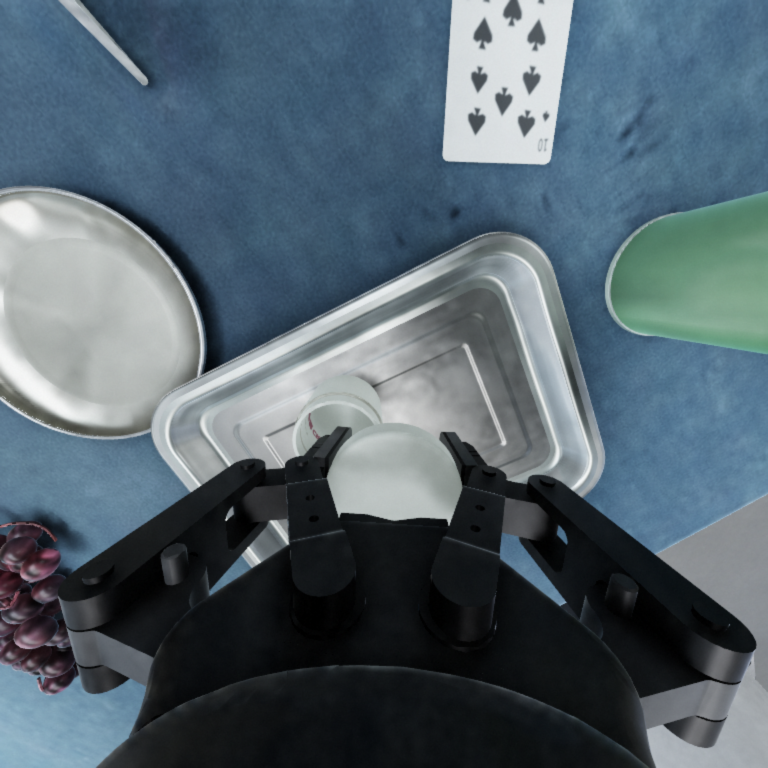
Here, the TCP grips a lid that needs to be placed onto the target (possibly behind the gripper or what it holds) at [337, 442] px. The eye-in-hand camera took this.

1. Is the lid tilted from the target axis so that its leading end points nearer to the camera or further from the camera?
Further

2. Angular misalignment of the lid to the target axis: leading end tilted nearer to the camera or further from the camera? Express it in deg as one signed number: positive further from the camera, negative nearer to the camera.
4

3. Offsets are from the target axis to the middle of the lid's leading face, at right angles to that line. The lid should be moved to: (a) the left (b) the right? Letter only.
a

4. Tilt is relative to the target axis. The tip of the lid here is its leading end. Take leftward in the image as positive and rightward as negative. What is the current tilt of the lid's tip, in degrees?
-5°

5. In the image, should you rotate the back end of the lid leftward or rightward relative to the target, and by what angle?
Rightward, 5°

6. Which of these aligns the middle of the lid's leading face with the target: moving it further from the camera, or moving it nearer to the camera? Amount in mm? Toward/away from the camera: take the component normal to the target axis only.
1 mm nearer
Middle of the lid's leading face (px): (393, 482)
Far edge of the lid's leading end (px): (388, 536)
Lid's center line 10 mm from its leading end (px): (393, 496)
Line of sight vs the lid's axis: 32 degrees
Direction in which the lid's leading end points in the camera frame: [0.05, -0.23, 0.97]
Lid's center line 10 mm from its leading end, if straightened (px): (395, 498)
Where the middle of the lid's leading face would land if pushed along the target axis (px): (390, 446)
